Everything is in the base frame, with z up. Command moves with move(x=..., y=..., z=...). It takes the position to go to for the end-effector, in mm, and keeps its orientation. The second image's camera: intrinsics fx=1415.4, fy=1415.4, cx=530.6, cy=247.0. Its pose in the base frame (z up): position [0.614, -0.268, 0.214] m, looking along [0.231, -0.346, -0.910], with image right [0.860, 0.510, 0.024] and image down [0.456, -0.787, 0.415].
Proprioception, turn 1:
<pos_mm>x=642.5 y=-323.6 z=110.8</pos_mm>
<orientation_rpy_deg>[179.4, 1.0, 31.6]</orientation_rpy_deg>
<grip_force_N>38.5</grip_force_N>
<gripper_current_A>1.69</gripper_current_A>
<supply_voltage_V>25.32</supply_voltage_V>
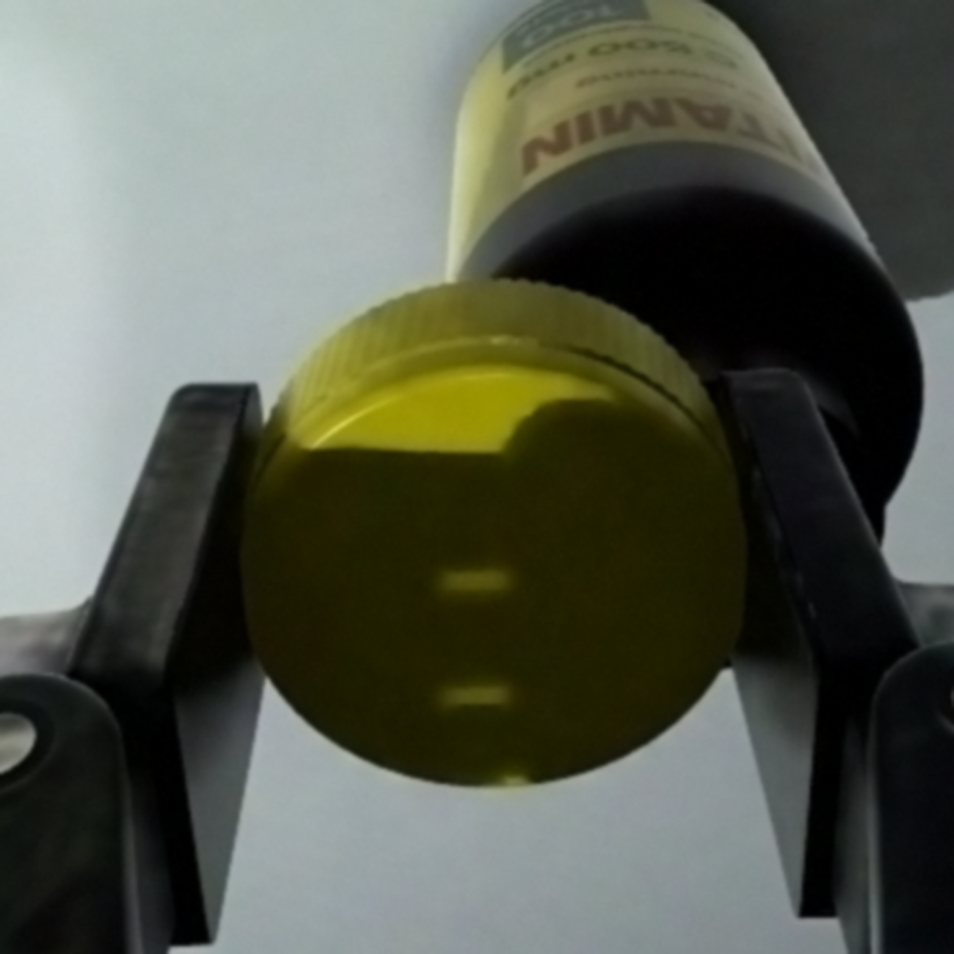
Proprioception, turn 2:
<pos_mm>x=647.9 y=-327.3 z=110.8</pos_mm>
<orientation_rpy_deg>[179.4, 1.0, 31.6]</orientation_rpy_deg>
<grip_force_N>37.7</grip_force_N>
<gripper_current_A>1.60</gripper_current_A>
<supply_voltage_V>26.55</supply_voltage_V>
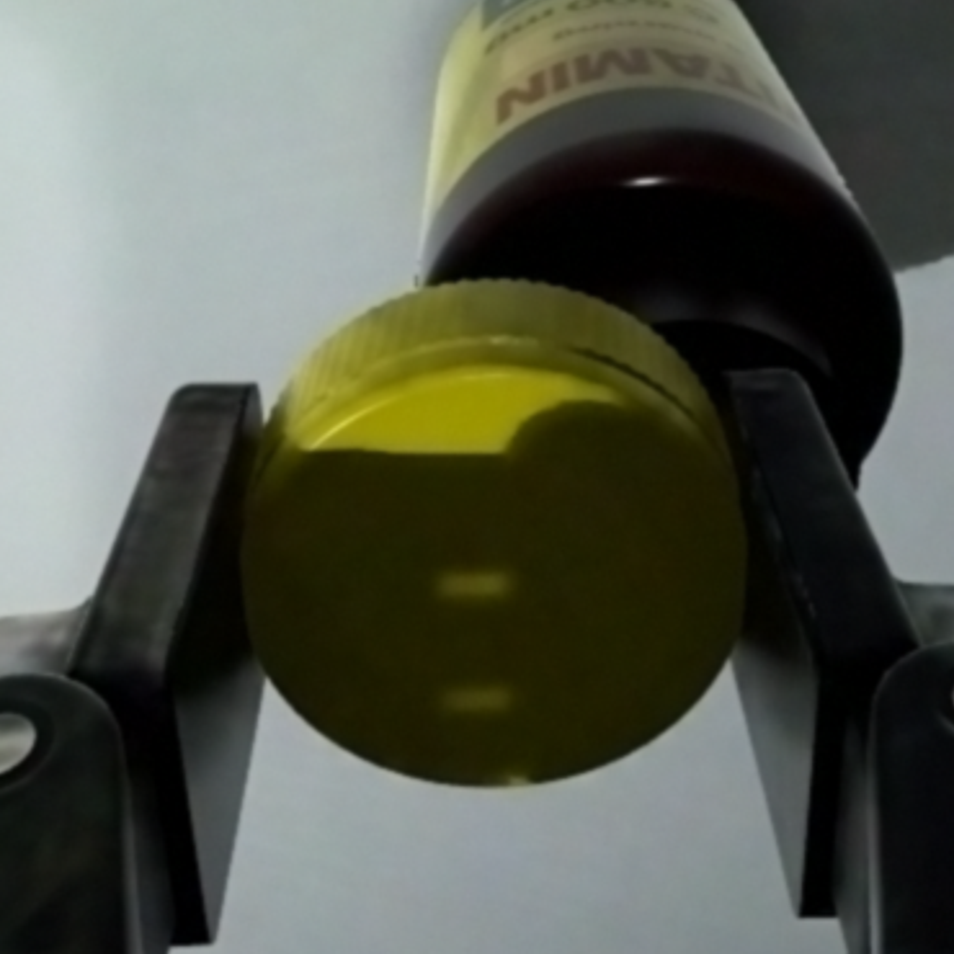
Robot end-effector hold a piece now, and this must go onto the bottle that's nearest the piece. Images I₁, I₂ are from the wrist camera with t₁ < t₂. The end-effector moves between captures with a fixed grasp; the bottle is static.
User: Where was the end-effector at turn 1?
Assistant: x=642.5 y=-323.6 z=110.8

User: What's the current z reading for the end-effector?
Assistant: 110.8

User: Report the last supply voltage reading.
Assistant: 26.55 V

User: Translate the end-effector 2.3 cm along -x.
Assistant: move(x=624.9, y=-327.3, z=110.8)
